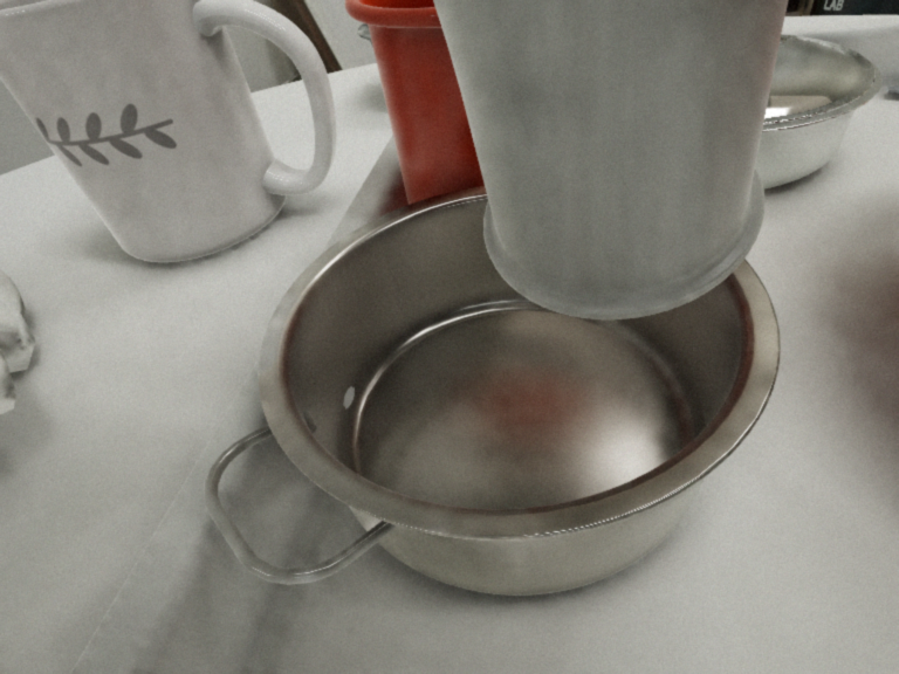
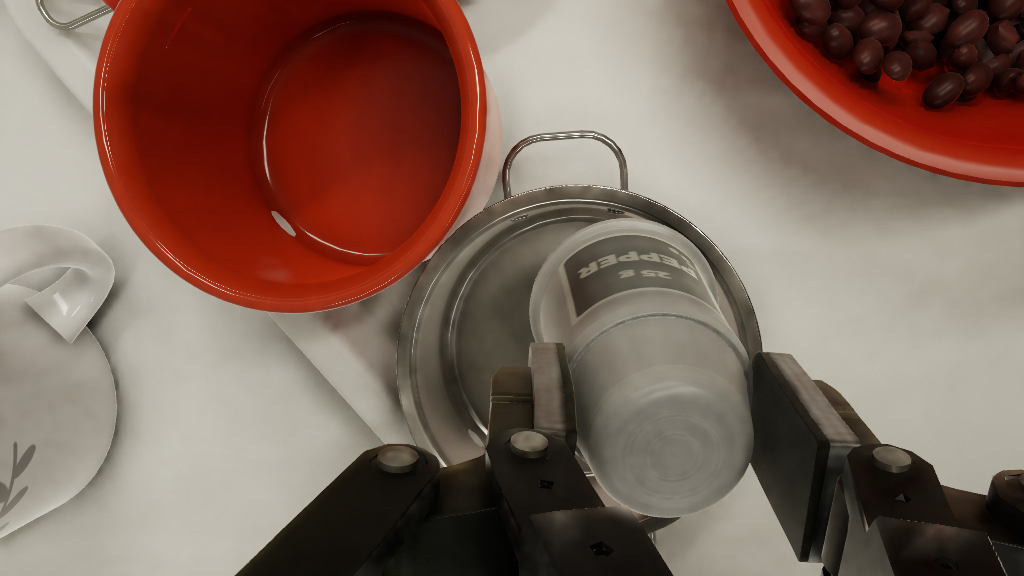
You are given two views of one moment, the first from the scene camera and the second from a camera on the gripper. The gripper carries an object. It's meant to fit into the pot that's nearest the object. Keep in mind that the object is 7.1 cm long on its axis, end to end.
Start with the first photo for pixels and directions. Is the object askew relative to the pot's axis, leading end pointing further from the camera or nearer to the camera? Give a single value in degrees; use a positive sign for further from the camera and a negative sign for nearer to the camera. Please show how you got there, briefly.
If it were straight, the object would be seen about 59° from end-on
It's seen about 44° from end-on
Its back end leans 59 - 44 = 15° nearer to the camera, so its leading end points further from the camera
=> 15
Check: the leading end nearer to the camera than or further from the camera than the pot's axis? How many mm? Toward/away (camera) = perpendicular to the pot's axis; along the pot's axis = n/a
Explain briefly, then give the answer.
Leading end at (612, 213), pot at (499, 300)
Gap along the axis ≈ 15.7 mm
Pushed straight in, it lands at (607, 282)
Its miss has a component of 14.4 px further from the camera
Scale that way ≈ 3.16 px/mm
Offset = 14.4 / 3.16 = 4.6 mm
=> 4.6 mm further
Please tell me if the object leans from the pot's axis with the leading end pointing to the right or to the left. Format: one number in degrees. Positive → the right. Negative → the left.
6
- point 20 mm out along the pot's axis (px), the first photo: (489, 213)
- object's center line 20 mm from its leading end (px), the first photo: (608, 117)
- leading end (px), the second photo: (622, 307)
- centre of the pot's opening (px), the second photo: (576, 368)
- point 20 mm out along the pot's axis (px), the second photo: (573, 382)
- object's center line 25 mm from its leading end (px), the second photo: (636, 347)
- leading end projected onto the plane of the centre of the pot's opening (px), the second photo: (621, 301)
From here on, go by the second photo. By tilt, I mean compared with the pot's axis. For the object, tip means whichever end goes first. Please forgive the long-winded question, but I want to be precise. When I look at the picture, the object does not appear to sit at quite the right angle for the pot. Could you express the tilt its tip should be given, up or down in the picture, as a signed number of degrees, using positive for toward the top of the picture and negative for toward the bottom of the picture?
-15°
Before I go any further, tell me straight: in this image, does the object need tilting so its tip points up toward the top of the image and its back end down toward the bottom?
No
